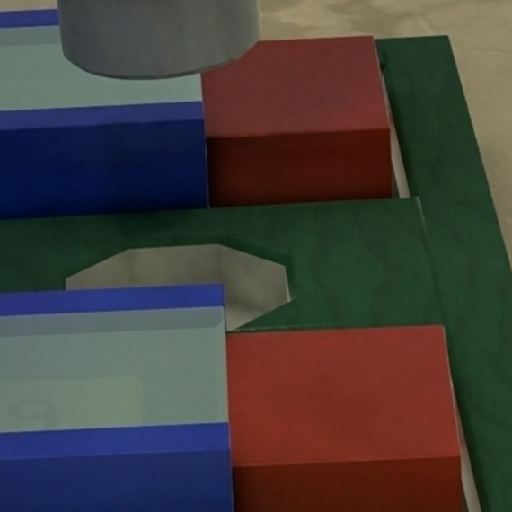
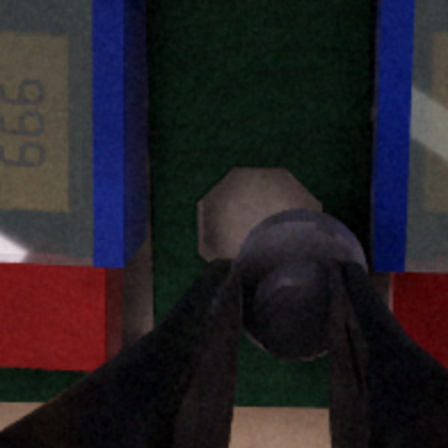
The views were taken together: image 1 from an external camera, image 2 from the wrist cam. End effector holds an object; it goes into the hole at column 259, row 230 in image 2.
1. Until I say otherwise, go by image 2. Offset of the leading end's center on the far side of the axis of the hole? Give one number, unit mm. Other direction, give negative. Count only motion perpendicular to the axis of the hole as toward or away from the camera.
-2.5
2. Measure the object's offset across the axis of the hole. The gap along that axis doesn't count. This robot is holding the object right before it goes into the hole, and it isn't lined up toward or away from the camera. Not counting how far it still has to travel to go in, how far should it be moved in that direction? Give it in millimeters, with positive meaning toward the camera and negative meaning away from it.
-2.5 mm
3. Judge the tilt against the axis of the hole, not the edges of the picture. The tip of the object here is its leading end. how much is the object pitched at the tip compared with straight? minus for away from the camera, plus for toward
-3°
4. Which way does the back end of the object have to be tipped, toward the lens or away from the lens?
Away from the lens
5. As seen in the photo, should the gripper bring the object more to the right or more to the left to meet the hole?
It should bring it more to the left.
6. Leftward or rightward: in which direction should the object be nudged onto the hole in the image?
Leftward
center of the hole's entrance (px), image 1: (176, 284)
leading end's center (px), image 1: (162, 46)
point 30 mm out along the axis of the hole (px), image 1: (165, 70)
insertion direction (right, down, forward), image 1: [0.03, 0.91, 0.42]
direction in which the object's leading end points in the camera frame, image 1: [0.08, 0.91, 0.41]
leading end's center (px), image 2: (300, 272)
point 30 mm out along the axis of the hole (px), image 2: (244, 273)
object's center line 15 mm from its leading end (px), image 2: (298, 296)
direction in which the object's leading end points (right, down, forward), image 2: [0.01, -0.10, 0.99]
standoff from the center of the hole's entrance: 29.0 mm
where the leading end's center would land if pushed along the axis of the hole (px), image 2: (306, 230)
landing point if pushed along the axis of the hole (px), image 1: (173, 250)
